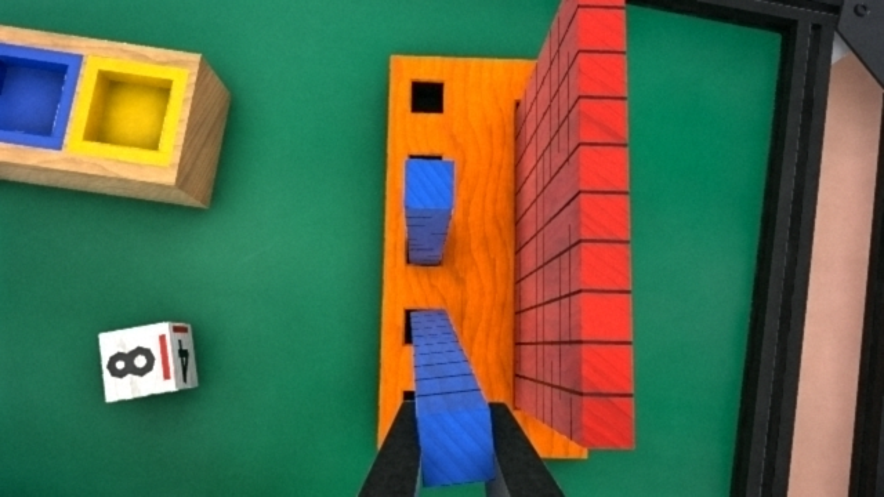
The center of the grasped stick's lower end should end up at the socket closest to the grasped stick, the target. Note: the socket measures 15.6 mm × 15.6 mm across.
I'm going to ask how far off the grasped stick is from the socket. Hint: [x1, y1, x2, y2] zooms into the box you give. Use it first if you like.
[330, 250, 470, 390]
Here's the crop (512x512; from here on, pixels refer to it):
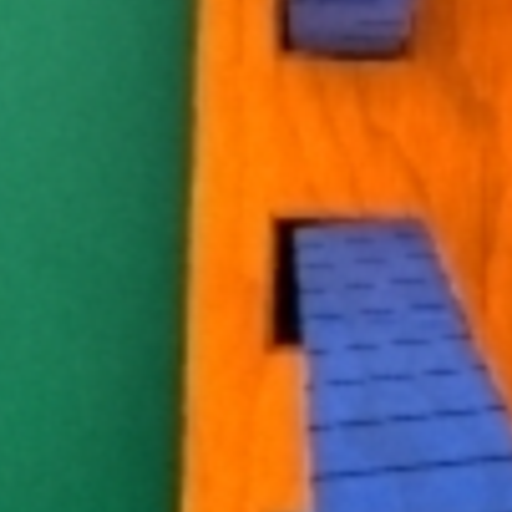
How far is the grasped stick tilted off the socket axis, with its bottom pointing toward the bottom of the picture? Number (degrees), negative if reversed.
-11
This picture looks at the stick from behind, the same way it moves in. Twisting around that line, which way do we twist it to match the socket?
Clockwise.
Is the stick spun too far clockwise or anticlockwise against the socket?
anticlockwise
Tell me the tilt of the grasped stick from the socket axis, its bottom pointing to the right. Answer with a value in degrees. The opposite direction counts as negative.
-1
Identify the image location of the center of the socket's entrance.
[337, 282]
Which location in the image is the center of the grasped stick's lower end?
[365, 285]
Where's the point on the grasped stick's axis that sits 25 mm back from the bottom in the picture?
[374, 326]
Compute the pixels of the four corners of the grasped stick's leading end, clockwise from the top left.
[295, 228], [423, 215], [435, 341], [307, 355]
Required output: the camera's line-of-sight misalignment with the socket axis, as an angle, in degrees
2°
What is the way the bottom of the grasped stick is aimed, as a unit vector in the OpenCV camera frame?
[-0.06, -0.04, 1.00]
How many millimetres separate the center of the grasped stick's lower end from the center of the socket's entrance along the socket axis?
Can't tell exactly when looking along the axis: roughly 23 to 54 mm. A side view would help.
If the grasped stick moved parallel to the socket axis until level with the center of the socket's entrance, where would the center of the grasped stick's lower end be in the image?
[361, 292]
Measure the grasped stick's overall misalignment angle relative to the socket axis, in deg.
11°
